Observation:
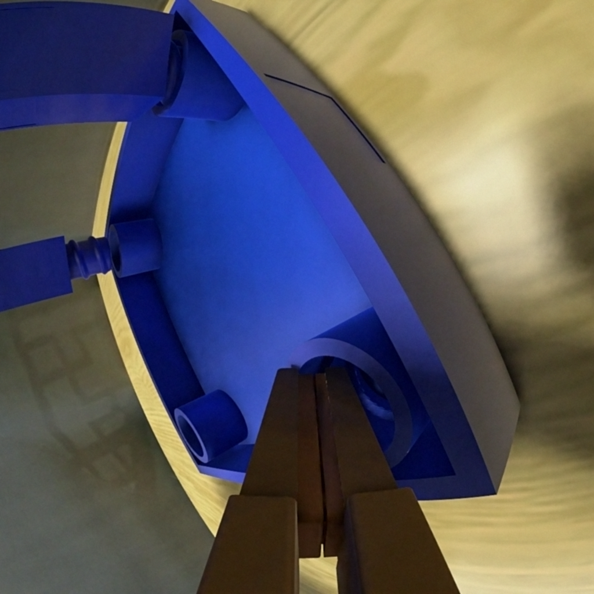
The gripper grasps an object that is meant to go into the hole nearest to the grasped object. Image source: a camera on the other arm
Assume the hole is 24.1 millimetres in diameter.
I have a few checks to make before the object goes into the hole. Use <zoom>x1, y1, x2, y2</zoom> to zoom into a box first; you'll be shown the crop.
<zoom>0, 140, 210, 350</zoom>
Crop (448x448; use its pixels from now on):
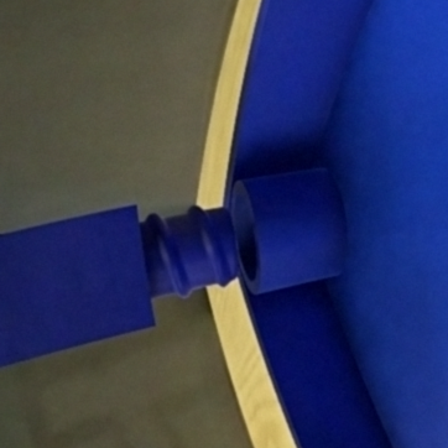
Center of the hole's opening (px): [245, 237]
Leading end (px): [230, 243]
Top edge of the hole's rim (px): [238, 193]
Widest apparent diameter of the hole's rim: 90 px
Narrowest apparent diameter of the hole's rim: 18 px
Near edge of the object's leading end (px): [236, 242]
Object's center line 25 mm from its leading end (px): [143, 261]
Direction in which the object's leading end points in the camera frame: [0.71, -0.22, 0.67]
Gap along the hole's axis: 4.7 mm
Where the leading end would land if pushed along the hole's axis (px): [246, 240]
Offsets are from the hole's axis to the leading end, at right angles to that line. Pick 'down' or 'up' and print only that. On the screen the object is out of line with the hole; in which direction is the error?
down
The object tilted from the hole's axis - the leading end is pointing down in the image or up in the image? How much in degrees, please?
1° down
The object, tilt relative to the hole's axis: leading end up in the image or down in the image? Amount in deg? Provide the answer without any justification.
1° down
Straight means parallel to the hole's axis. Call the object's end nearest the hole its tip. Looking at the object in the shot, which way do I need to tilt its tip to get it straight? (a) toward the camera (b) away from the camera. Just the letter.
b
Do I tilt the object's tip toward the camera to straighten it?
No.
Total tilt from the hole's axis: 2°
